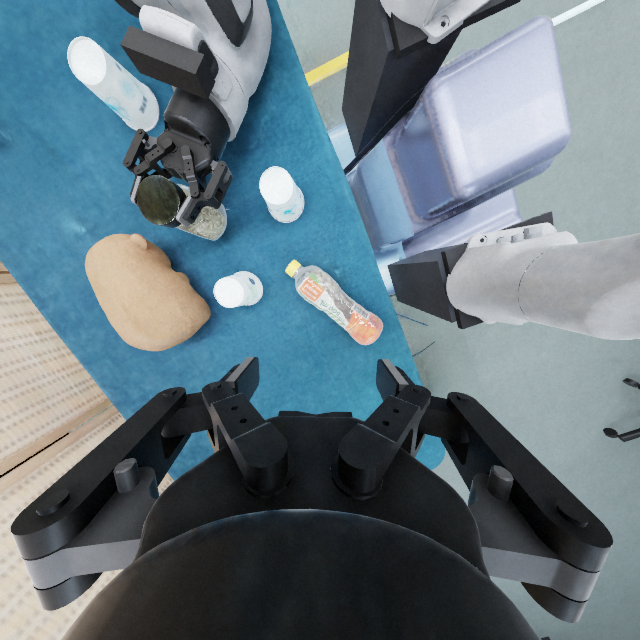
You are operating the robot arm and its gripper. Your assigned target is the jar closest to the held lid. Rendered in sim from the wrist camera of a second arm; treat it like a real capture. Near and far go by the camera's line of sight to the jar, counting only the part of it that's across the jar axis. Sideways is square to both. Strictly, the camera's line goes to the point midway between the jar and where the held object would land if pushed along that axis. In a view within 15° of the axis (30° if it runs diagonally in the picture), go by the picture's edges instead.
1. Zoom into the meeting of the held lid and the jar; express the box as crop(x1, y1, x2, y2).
crop(130, 150, 230, 250)
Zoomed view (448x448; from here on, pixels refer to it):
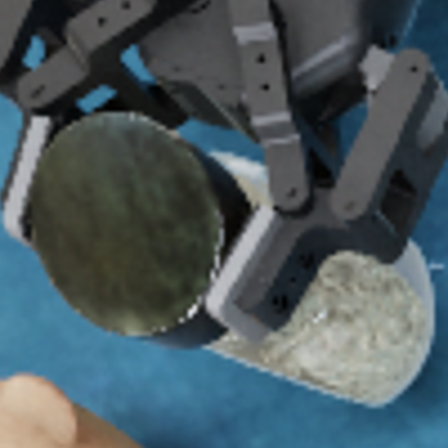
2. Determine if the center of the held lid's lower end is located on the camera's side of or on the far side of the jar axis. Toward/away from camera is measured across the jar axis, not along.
Far side
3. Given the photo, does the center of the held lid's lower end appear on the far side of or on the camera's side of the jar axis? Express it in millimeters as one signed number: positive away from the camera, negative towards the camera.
4.6
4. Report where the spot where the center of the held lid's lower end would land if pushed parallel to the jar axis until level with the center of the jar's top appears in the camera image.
(189, 254)
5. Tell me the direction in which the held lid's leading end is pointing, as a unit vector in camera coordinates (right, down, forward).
[0.09, -0.19, 0.98]
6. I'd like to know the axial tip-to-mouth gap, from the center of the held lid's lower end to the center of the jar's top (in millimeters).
9.3
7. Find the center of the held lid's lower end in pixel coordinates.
(169, 245)
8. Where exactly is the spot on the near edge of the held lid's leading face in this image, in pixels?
(258, 284)
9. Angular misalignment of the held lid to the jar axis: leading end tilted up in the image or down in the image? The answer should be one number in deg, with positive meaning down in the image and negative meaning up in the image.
0
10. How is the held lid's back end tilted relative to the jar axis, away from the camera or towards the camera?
Away
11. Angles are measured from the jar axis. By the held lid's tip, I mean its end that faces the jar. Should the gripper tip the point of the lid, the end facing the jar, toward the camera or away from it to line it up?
Away from it
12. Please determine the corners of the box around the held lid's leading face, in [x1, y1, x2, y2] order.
[78, 137, 262, 349]
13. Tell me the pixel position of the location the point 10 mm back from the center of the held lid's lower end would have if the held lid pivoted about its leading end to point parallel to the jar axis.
(146, 236)
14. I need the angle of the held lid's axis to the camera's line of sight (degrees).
42
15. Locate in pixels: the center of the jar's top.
(204, 251)
